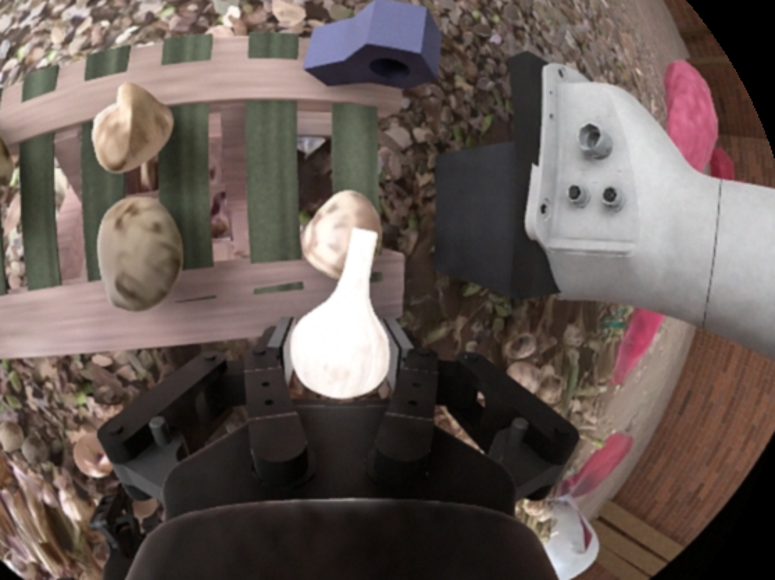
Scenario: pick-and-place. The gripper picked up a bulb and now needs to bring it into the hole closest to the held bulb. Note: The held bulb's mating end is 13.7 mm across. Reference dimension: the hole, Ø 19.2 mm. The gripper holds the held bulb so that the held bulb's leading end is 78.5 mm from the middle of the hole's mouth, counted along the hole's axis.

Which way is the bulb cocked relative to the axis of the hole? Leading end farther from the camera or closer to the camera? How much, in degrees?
1 degree closer

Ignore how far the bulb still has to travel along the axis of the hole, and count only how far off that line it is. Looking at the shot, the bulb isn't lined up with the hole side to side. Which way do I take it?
Left

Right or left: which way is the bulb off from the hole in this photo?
It's off to the right.

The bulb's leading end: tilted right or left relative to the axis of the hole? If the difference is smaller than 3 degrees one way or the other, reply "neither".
neither
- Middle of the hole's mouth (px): (389, 68)
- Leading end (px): (365, 229)
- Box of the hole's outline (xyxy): [369, 58, 410, 78]
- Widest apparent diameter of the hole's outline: 42 px
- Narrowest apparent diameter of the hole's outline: 19 px
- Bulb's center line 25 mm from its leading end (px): (354, 285)
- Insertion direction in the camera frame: [0.18, -0.96, -0.21]
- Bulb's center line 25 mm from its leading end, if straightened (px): (354, 285)
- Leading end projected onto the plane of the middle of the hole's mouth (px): (394, 69)
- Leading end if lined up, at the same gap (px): (360, 228)
